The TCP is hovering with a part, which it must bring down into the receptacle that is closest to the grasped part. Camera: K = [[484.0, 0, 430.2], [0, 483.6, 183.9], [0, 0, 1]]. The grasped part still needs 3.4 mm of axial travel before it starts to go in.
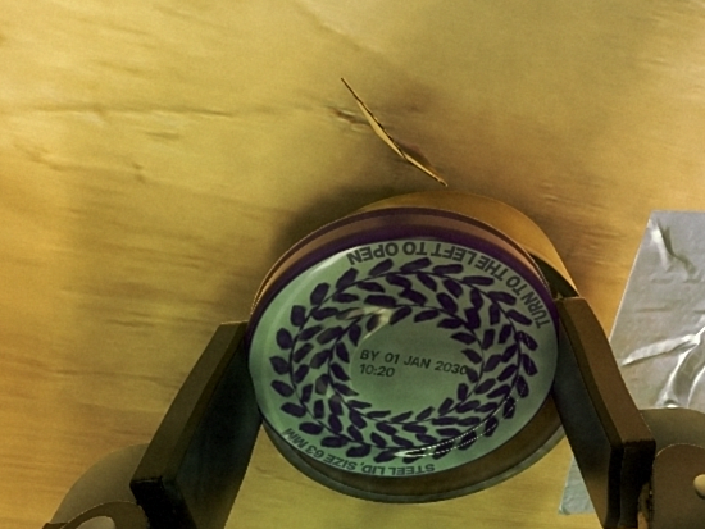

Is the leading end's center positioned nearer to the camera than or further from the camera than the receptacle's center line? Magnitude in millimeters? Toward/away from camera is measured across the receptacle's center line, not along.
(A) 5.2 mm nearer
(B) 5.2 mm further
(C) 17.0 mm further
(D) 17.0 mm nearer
D
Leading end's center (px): (405, 340)
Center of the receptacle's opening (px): (429, 384)
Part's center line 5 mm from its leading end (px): (406, 357)
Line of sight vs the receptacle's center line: 46°
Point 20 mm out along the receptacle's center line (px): (436, 461)
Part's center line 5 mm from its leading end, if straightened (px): (406, 357)
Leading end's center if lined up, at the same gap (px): (430, 395)
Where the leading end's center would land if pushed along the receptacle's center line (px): (405, 330)
